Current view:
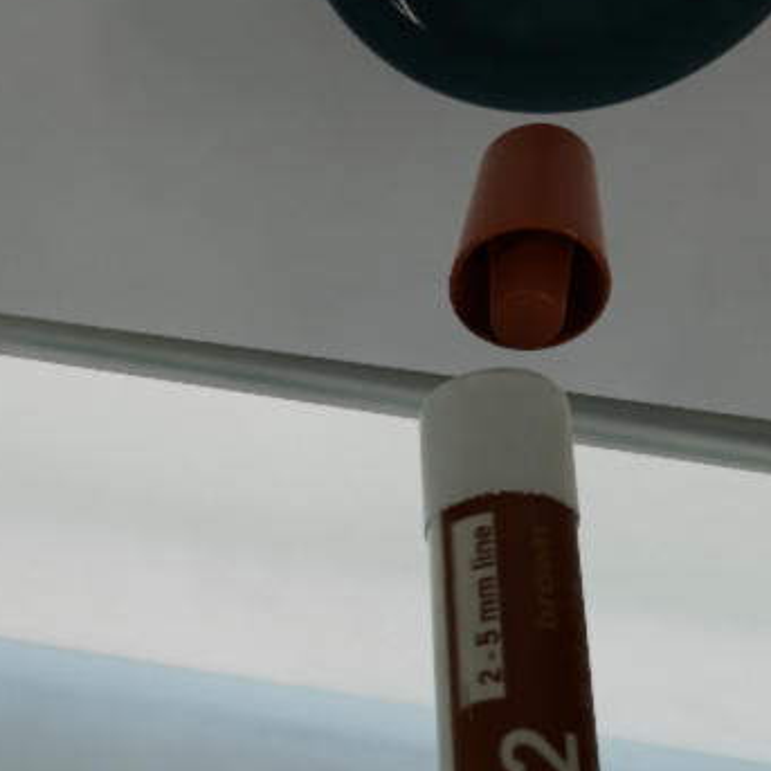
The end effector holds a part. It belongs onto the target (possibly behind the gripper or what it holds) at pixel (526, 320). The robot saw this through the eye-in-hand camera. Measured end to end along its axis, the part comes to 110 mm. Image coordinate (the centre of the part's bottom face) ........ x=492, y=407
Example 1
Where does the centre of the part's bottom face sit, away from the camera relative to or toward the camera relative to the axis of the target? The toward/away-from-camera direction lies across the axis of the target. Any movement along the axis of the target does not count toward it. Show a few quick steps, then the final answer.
Leading end at x=492, y=407, target at x=526, y=320
Gap along the axis ≈ 4.7 mm
Pushed straight on, it lands at x=494, y=381
Its miss has a component of 61.6 px away from the camera
Scale that way ≈ 6.47 px/mm
Offset = 61.6 / 6.47 = 9.5 mm
=> away
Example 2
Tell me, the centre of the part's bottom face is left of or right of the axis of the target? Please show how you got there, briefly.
Leading end at x=492, y=407, target at x=526, y=320
Gap along the axis ≈ 4.7 mm
Pushed straight on, it lands at x=494, y=381
Its miss has a component of 27.8 px left
Scale that way ≈ 8.57 px/mm
Offset = 27.8 / 8.57 = 3.2 mm
=> left
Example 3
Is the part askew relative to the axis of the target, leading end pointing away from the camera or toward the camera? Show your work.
If it were straight, the part would be seen about 43° from end-on
It's seen about 56° from end-on
Its back end leans 56 - 43 = 13° away from the camera, so its leading end points toward the camera
=> toward
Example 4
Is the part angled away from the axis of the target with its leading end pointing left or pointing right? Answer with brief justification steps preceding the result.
Leading end at x=492, y=407
30 mm back along its center line: x=510, y=634
If it were straight, that would be at x=477, y=600
The difference has a component of 34.7 px right
At about 9.3 px/mm, that's 34.7 / 9.3 = 3.7 mm
Its back end leans asin(3.7 / 30) = 7° that way, so its leading end points left
=> left
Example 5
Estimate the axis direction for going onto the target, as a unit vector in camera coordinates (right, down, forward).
[0.17, -0.79, 0.59]
